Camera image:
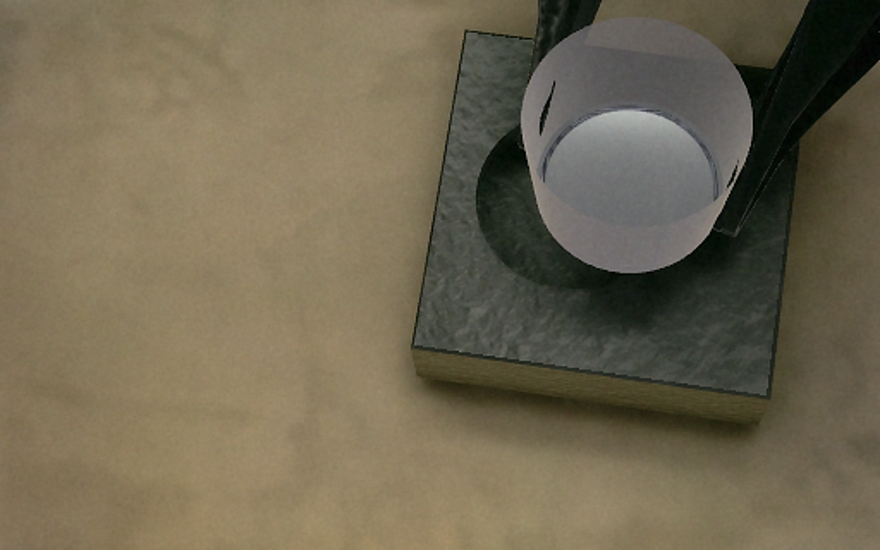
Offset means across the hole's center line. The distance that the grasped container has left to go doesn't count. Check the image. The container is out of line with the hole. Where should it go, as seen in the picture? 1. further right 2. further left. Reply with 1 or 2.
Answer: 2
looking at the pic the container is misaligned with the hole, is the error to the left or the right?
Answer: to the right
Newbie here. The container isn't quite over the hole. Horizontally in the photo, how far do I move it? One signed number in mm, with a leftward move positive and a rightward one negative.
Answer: +16.5 mm
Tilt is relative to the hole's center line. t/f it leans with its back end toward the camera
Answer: false
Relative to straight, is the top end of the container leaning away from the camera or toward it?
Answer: It leans 3 degrees away from the camera.
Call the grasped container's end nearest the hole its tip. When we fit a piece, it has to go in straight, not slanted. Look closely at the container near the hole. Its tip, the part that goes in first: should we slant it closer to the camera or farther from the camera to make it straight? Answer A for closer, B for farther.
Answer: B
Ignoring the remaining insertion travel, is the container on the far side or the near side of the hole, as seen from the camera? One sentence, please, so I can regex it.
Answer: It is on the near side.
